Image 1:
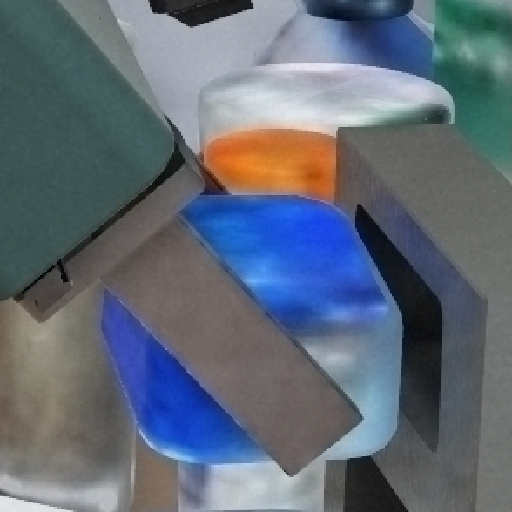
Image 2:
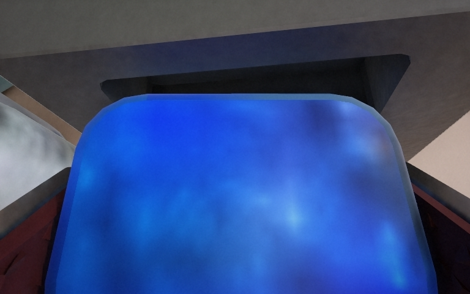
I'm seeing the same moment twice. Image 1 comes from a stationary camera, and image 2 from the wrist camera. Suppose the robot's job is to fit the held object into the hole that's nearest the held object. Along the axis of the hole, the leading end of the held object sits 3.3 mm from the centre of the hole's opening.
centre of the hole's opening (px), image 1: [394, 324]
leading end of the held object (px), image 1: [373, 319]
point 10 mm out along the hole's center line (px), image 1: [345, 326]
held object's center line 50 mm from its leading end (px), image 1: [123, 335]
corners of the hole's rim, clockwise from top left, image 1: [355, 198], [445, 306], [437, 460], [350, 340]
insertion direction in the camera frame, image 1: [0.97, -0.07, 0.21]
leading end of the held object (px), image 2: [237, 118]
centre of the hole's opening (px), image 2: [251, 105]
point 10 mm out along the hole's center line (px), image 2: [252, 141]
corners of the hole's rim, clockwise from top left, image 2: [90, 81], [422, 51], [373, 124], [146, 138]
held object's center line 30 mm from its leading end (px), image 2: [239, 244]
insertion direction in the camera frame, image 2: [-0.01, -0.92, 0.39]
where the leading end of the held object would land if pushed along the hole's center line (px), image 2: [237, 106]
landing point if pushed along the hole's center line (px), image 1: [390, 318]
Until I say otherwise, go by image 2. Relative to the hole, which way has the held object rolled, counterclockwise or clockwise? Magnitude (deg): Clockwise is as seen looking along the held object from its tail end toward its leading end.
clockwise, 8°
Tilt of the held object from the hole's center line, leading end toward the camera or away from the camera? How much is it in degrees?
toward, 1°
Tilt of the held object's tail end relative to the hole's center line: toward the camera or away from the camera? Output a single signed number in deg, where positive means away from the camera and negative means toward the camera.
+1
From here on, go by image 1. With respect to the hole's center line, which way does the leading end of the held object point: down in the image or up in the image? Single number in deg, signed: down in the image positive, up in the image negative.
-1
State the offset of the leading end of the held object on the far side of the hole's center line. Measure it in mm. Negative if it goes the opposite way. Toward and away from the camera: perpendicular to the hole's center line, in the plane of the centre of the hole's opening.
+3
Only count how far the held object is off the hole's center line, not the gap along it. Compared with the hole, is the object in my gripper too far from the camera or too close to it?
It's too far from the camera.
